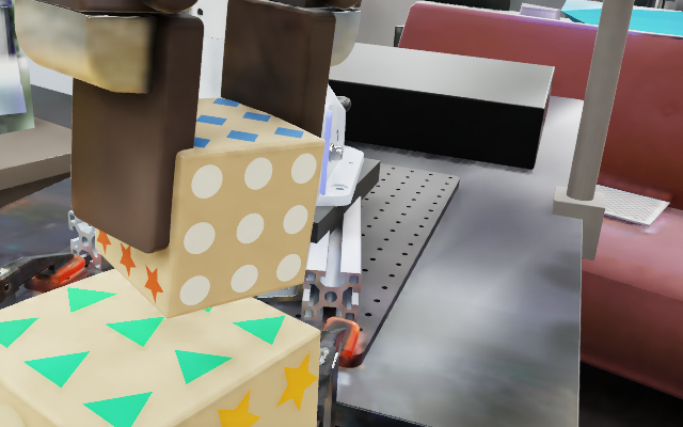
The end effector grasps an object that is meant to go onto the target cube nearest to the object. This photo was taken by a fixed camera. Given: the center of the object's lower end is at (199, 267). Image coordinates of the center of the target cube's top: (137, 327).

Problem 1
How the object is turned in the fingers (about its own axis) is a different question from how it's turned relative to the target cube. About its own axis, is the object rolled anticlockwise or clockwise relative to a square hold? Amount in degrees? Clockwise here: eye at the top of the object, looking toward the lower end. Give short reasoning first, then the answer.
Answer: Across its lower end, its midline runs from (126, 283) to (261, 253)
Square in the fingers, that would run from (137, 291) to (250, 247)
So it's rolled about 13° clockwise
=> clockwise, 13°
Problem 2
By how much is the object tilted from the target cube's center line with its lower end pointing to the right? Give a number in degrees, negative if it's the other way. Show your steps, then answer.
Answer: Lower end at (199, 267)
30 mm back along its center line: (210, 119)
If it were straight, that would be at (198, 117)
The difference has a component of 12.0 px to the right
At about 5.65 px/mm, that's 12.0 / 5.65 = 2.1 mm
Its top leans asin(2.1 / 30) = 4° that way, so its lower end points to the left
=> -4
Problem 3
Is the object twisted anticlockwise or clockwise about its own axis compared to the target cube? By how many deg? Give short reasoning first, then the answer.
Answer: Across its lower end, its midline runs from (126, 283) to (261, 253)
Matched to the target cube, that would run from (136, 290) to (252, 248)
So it's rolled about 12° clockwise
=> clockwise, 12°
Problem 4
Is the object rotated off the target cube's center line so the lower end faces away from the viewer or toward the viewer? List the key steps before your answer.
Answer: If it were straight, the object would be seen about 64° from end-on
It's seen about 62° from end-on
Its top leans 64 - 62 = 2° toward the viewer, so its lower end points away from the viewer
=> away
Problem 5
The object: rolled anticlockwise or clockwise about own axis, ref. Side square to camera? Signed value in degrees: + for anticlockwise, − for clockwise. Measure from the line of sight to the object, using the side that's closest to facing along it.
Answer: +32
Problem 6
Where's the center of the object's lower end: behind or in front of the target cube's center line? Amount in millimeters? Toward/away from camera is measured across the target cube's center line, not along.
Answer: in front, 7.1 mm
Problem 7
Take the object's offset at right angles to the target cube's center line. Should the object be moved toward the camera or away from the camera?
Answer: away from the camera
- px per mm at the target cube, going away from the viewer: 2.5
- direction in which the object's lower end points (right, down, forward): [-0.15, 0.92, 0.37]
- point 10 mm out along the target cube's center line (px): (135, 284)
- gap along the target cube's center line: 16.6 mm
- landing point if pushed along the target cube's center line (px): (199, 341)
